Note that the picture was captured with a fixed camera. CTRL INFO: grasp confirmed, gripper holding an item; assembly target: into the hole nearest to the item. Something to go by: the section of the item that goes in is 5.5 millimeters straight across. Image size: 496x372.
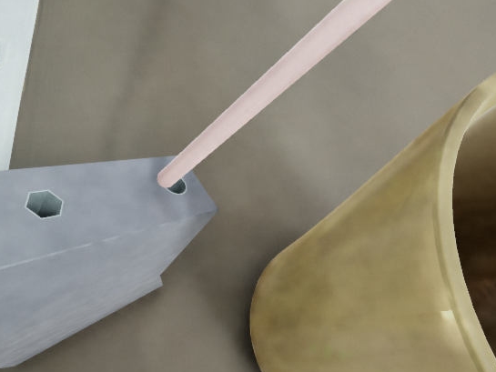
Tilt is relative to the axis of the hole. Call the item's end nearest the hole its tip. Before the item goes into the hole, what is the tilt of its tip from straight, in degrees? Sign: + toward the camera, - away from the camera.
-4°

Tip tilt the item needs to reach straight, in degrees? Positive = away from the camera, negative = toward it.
-4°

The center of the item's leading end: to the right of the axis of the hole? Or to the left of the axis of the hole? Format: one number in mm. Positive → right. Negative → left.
-3.1

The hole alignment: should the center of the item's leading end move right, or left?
right

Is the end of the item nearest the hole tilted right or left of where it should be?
left

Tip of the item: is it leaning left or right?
Left.

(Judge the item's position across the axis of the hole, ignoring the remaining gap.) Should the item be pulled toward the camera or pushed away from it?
pushed

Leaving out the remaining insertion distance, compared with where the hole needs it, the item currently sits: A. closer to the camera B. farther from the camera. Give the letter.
A

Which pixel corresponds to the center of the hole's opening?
(174, 183)

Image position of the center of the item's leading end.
(162, 182)

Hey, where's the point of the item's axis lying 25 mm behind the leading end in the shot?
(217, 133)

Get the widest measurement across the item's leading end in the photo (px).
18 px

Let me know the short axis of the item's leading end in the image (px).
12 px

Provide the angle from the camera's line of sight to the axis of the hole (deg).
51°

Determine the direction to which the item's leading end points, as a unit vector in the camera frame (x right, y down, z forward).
[-0.63, 0.49, 0.60]

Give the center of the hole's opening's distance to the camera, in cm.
11.6 cm

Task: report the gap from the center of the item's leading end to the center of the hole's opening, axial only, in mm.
3.8 mm

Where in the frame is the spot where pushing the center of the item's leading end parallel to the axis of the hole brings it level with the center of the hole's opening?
(156, 190)

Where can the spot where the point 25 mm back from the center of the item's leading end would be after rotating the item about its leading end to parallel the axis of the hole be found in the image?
(206, 119)
